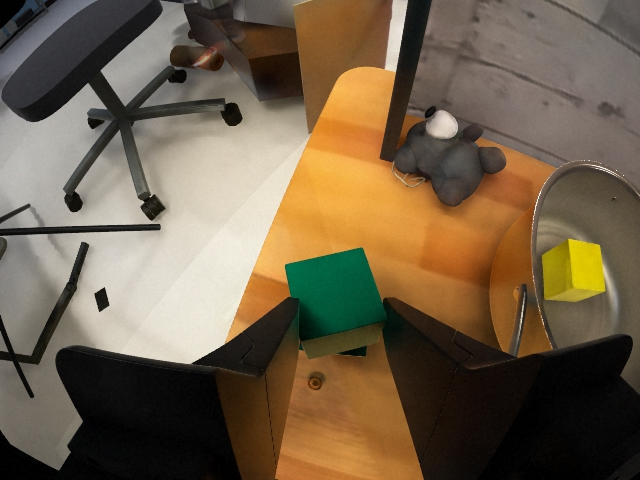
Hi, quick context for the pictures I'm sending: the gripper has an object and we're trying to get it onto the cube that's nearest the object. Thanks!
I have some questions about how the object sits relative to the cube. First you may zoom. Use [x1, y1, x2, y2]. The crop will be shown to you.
[300, 270, 420, 390]
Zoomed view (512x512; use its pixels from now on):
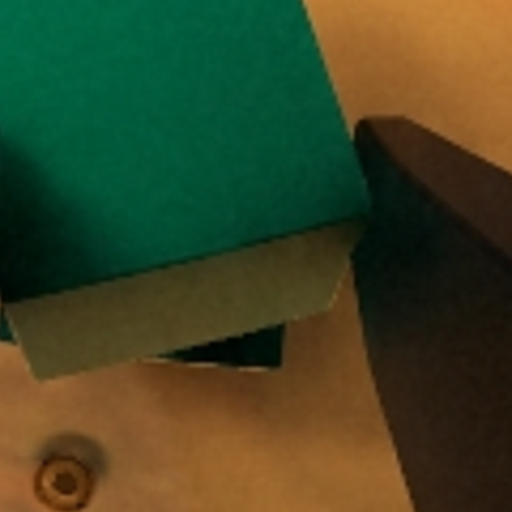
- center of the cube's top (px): (152, 216)
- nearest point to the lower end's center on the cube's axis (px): (152, 210)
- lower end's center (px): (147, 211)
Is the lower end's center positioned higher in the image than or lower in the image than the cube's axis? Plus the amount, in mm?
0.1 mm lower
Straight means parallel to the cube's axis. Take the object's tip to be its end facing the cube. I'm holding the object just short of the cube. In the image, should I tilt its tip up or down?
Up
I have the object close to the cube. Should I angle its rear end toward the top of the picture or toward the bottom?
Bottom
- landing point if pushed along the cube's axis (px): (147, 217)
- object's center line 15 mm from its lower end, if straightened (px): (147, 191)
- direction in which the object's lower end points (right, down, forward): [0.05, 0.56, 0.83]
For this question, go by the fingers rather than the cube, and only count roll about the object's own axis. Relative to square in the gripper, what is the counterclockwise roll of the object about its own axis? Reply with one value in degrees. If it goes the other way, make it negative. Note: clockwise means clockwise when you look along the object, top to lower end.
13
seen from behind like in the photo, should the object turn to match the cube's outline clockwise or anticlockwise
clockwise
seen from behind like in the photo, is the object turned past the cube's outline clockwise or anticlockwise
anticlockwise
